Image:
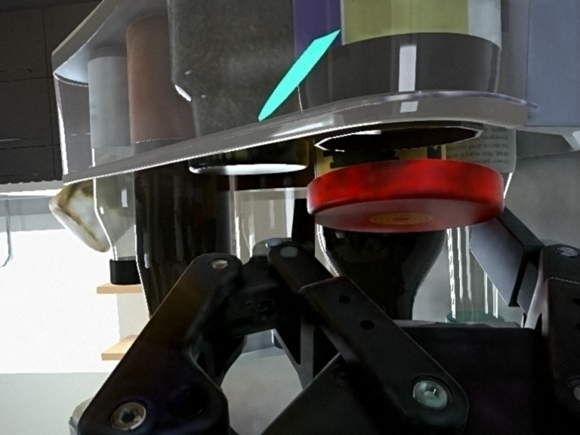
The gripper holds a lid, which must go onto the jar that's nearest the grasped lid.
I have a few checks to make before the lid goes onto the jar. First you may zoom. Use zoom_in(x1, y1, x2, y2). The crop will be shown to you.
zoom_in(240, 20, 540, 320)
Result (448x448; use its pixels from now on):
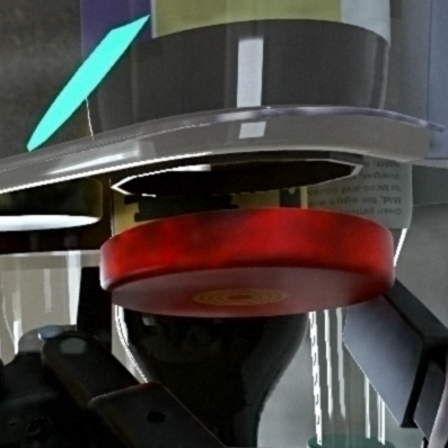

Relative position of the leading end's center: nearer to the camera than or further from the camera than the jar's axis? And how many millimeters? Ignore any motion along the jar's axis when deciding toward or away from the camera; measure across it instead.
Unclear from this view: probably between 9.0 mm nearer and 1.0 mm further. A closer look or another angle would help.

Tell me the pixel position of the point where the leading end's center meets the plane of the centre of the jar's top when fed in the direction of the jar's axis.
(235, 179)

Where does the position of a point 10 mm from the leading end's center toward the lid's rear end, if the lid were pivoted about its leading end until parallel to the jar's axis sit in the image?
(240, 293)

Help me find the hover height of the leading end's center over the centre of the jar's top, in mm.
16.4

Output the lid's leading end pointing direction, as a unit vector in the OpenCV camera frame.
[0.01, -0.98, 0.19]

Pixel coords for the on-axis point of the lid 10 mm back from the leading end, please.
(239, 293)

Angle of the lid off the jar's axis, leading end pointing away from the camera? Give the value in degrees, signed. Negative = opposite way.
13

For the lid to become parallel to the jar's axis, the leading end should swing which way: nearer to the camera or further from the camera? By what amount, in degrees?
13° nearer

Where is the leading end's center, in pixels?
(238, 250)

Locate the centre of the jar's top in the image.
(232, 182)

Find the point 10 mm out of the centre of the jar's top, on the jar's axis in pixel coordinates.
(233, 224)

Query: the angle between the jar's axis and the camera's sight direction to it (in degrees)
83
